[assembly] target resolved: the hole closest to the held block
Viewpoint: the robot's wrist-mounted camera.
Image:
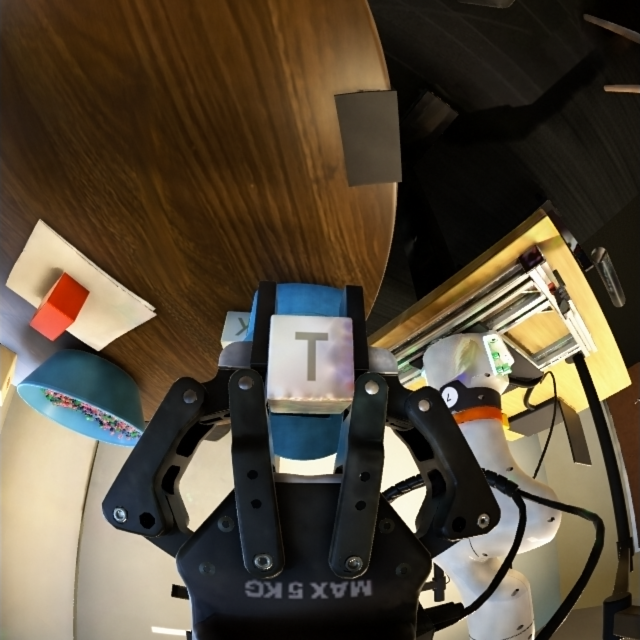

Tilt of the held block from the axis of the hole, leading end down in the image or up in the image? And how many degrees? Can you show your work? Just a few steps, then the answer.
Leading end at (306, 377)
20 mm back along its center line: (309, 364)
If it were straight, that would be at (308, 374)
The difference has a component of 9.6 px up in the image
At about 2.72 px/mm, that's 9.6 / 2.72 = 3.5 mm
Its back end leans asin(3.5 / 20) = 10° that way, so its leading end points down in the image
So: down, 10 degrees
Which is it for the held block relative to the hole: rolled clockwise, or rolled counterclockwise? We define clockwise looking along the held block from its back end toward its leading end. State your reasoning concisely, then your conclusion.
Across its leading end, its midline runs from (271, 376) to (341, 378)
Matched to the hole, that would run from (271, 375) to (341, 380)
So it's rolled about 3° counterclockwise
So: counterclockwise
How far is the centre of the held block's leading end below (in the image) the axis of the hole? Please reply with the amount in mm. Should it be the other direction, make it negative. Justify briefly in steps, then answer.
Leading end at (306, 377), hole at (303, 385)
Gap along the axis ≈ 21.2 mm
Pushed straight in, it lands at (304, 380)
Its miss has a component of 4.4 px up in the image
Scale that way ≈ 2.05 px/mm
Offset = 4.4 / 2.05 = 2.1 mm
So: -2.1
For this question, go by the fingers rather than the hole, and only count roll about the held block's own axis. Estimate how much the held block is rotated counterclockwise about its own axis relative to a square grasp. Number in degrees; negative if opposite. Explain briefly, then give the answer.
Across its leading end, its midline runs from (271, 376) to (341, 378)
Square in the fingers, that would run from (271, 376) to (341, 379)
So it's rolled about 1° counterclockwise
So: 1
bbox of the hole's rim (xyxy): [269, 350, 336, 419]
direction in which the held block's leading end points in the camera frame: [-0.08, 0.41, 0.91]
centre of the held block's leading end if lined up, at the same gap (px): (305, 383)
